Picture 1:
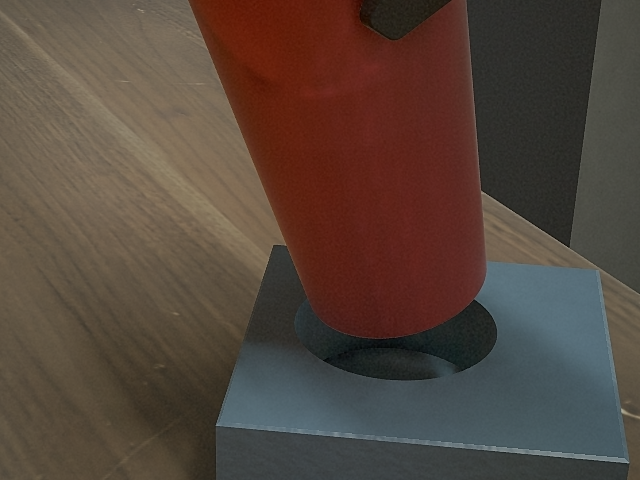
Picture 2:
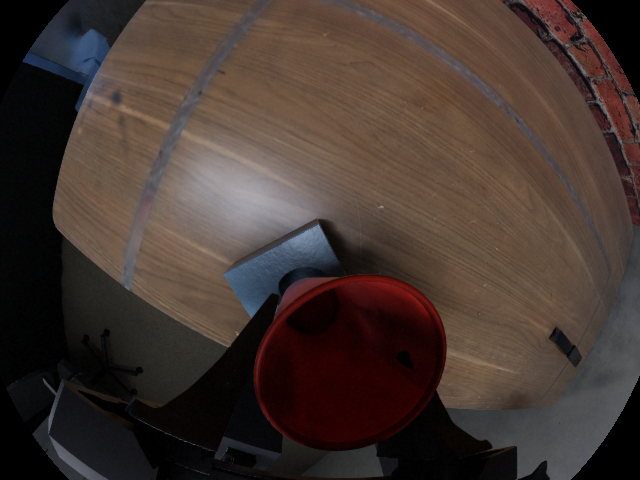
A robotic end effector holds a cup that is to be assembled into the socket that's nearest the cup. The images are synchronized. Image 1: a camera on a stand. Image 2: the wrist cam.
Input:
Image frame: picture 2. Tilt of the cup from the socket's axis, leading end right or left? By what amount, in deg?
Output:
Left, 7 degrees

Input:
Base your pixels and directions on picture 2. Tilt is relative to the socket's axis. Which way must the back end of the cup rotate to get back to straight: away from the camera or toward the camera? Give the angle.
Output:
Away from the camera, 15°

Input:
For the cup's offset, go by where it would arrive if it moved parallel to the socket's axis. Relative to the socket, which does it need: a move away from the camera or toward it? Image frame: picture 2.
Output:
toward
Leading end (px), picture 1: (397, 279)
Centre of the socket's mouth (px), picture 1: (395, 324)
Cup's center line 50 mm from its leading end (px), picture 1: (362, 130)
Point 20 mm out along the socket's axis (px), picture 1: (399, 262)
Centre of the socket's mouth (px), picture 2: (306, 296)
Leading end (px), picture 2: (309, 305)
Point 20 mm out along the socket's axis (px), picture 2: (306, 305)
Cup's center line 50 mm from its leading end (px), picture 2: (319, 319)
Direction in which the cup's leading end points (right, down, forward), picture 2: [-0.17, 0.07, 0.98]
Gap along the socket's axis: 11.7 mm
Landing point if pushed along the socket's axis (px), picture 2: (309, 300)
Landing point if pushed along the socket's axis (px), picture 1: (394, 315)

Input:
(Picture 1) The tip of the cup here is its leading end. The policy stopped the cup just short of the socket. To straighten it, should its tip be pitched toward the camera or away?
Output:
Its tip should be pitched toward the camera.

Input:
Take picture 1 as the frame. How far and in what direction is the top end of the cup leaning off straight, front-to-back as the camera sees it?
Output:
10° toward the camera

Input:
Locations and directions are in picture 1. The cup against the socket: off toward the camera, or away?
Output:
away
